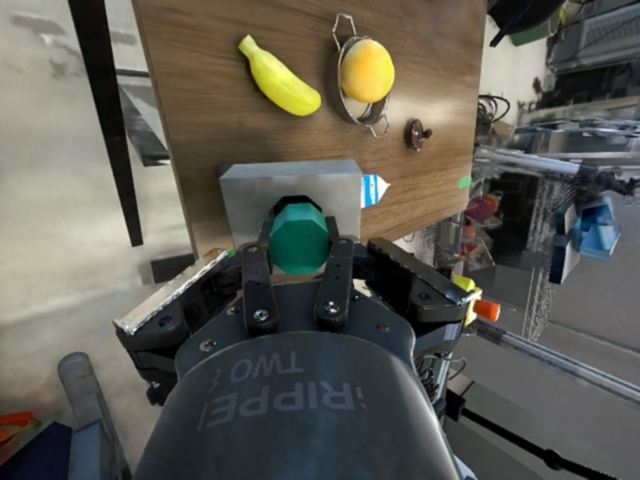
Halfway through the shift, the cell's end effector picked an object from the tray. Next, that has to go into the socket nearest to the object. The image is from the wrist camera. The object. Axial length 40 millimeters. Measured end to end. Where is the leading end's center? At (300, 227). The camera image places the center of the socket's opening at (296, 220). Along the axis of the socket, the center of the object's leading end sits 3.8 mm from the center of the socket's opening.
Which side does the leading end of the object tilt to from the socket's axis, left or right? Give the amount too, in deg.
1° left
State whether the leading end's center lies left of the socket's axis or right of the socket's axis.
Right
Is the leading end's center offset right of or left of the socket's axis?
Right
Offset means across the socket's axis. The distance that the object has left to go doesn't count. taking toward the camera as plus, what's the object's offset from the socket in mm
-3.6 mm
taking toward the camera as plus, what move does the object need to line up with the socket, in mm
+3.6 mm
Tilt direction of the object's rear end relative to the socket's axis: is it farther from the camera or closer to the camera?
Closer
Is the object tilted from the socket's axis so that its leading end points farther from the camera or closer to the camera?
Farther
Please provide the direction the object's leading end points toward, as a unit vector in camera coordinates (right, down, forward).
[-0.06, -0.39, 0.92]
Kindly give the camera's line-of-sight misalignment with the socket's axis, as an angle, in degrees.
25
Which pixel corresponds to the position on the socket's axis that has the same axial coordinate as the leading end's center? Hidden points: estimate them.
(295, 222)
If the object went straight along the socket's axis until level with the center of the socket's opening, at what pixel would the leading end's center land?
(300, 224)
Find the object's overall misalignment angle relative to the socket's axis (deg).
6
